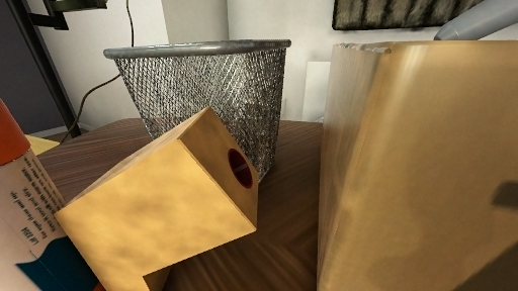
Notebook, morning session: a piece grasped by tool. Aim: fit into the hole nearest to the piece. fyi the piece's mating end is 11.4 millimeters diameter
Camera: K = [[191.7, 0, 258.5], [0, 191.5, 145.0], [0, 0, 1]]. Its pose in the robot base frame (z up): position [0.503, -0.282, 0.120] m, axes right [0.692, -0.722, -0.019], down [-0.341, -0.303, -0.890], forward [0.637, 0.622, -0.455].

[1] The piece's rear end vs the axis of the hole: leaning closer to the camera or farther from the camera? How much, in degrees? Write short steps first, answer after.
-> If it were straight, the piece would be seen about 123° from end-on
It's seen about 113° from end-on
Its rear end leans 123 - 113 = 10° closer to the camera, so its leading end points farther from the camera
Final answer: Closer, 10 deg
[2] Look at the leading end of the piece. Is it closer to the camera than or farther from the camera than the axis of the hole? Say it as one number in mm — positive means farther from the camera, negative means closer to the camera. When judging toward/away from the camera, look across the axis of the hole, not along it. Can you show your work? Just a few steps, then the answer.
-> Leading end at (437, 43), hole at (241, 167)
Gap along the axis ≈ 79.9 mm
Pushed straight in, it lands at (233, 152)
Its miss has a component of 0.8 px farther from the camera
Scale that way ≈ 0.89 px/mm
Offset = 0.8 / 0.89 = 0.9 mm
Final answer: 0.9
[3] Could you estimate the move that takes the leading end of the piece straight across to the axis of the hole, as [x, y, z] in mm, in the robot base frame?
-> [-0.6, -4.8, -5.4]
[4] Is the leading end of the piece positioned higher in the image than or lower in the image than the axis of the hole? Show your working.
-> Leading end at (437, 43), hole at (241, 167)
Gap along the axis ≈ 79.9 mm
Pushed straight in, it lands at (233, 152)
Its miss has a component of 17.1 px up in the image
Scale that way ≈ 2.36 px/mm
Offset = 17.1 / 2.36 = 7.2 mm
Final answer: Higher
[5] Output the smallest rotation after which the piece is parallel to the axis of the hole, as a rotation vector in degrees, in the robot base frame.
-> [-1, 5, 8]
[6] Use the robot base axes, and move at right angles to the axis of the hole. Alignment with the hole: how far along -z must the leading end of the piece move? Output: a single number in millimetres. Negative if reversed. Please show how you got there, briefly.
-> Move down in the image ≈ 7.3 mm, along [0.01, -0.61, -0.79]
Move farther from the camera ≈ -0.9 mm, along [0.81, 0.47, -0.36]
z: 7.3 × -0.79 + -0.9 × -0.36 = -5.4 mm
Final answer: 5.4
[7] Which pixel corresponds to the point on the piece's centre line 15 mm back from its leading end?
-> (499, 11)
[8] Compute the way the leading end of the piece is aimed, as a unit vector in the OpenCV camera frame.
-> [-0.82, 0.40, 0.41]
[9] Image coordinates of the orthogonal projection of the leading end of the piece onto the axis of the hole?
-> (450, 62)
